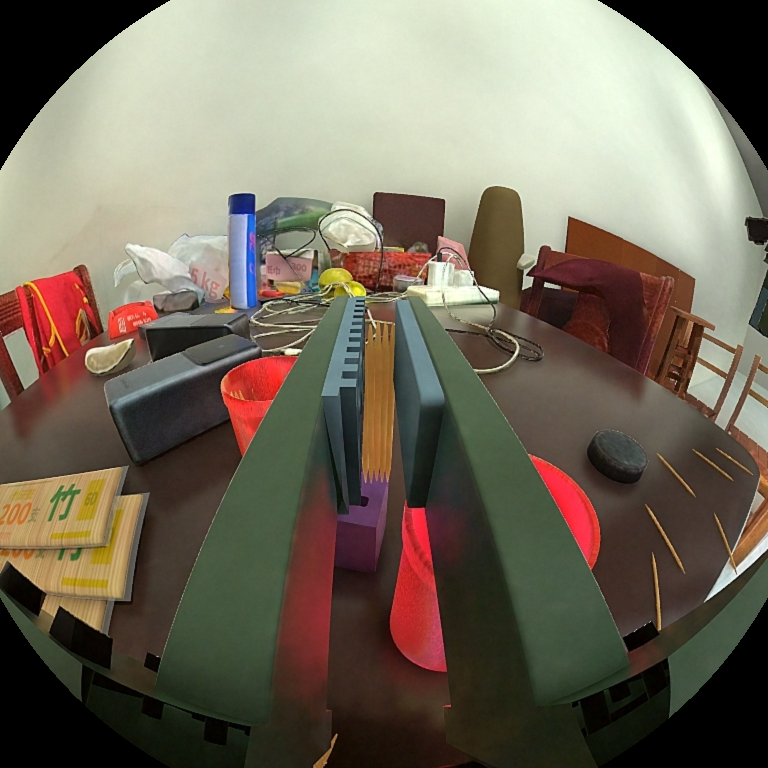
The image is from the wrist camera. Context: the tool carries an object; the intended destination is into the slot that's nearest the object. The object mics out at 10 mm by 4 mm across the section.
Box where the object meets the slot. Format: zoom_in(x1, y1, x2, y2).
zoom_in(290, 390, 460, 560)
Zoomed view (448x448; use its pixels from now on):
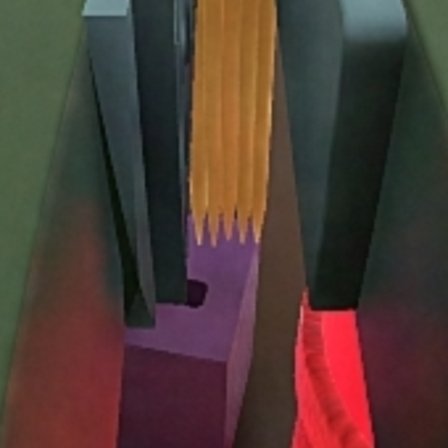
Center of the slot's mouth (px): (168, 289)
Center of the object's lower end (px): (227, 240)
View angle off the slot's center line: 41°
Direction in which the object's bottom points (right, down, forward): [-0.02, 0.86, 0.52]
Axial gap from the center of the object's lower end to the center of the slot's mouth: 9.7 mm
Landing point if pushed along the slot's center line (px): (226, 285)
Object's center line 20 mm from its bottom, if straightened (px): (231, 130)

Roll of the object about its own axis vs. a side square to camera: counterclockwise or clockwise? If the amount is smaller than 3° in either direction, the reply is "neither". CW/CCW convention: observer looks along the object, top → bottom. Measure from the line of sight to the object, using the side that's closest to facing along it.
Counterclockwise

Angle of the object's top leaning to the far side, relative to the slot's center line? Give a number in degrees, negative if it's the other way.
-4

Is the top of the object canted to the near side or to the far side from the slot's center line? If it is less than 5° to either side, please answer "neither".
neither

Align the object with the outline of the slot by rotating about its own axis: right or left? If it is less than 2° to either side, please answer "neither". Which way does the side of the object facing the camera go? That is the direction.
Left

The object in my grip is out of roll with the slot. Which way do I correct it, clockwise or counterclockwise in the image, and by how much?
Clockwise, by 17°.

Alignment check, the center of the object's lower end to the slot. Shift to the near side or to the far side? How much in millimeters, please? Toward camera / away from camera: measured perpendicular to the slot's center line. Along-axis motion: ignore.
0.9 mm to the near side

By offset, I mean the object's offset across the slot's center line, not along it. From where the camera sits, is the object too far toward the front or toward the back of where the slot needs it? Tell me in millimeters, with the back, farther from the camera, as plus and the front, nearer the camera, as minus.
+0.9 mm

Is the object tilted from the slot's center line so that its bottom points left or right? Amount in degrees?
1° right

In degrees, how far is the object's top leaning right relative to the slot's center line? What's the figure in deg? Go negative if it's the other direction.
-1
